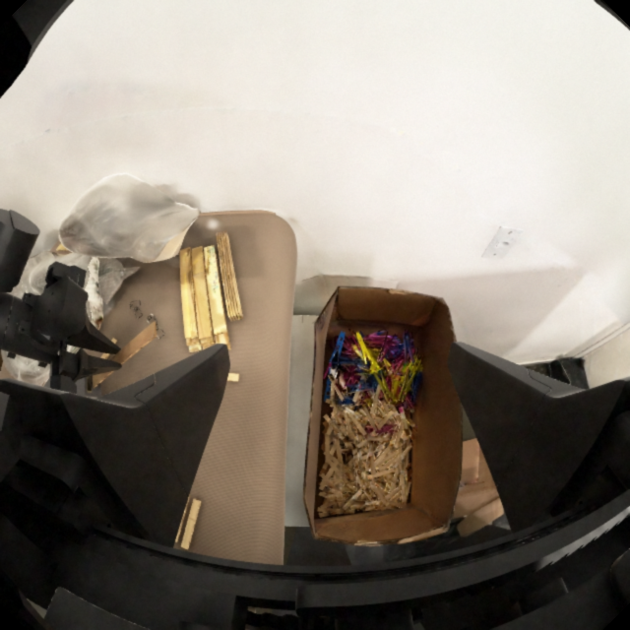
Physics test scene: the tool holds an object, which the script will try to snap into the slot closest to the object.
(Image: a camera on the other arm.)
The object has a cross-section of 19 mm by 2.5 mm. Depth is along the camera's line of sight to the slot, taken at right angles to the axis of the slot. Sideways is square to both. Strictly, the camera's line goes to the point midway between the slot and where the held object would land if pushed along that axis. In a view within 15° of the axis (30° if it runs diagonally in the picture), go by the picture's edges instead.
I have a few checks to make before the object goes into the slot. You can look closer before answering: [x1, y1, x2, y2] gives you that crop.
[50, 330, 150, 430]
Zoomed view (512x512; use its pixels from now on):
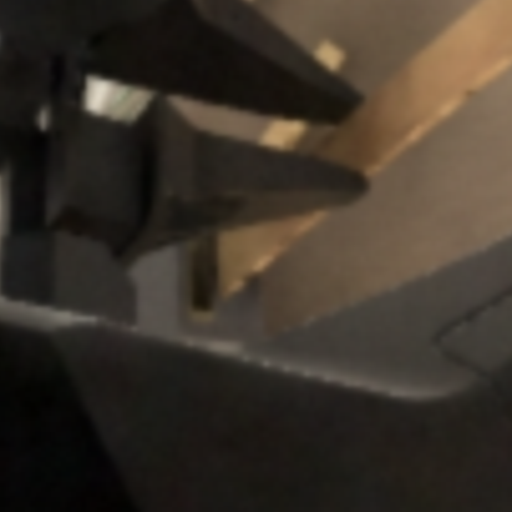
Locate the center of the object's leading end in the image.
[220, 267]
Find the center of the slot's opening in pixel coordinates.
[199, 272]
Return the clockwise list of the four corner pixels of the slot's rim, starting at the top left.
[188, 232], [208, 236], [211, 312], [191, 308]
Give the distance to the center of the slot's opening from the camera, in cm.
47.0 cm
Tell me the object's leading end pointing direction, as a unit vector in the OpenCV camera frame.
[-0.84, 0.48, 0.24]
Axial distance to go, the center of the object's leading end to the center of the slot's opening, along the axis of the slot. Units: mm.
Hard to tell at this size: roughly 0 to 16 mm. A closer look would help.
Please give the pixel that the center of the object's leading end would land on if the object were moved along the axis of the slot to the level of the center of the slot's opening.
[217, 271]
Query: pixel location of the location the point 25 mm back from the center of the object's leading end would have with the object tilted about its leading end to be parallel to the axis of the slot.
[254, 237]
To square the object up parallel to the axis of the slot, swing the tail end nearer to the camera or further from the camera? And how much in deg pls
Nearer, 1.0°
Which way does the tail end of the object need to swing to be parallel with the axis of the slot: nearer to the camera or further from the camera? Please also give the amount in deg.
Nearer, 1.0°
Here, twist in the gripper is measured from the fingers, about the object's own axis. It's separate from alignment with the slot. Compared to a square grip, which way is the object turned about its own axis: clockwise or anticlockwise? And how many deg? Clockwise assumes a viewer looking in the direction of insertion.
Anticlockwise, 1.5°
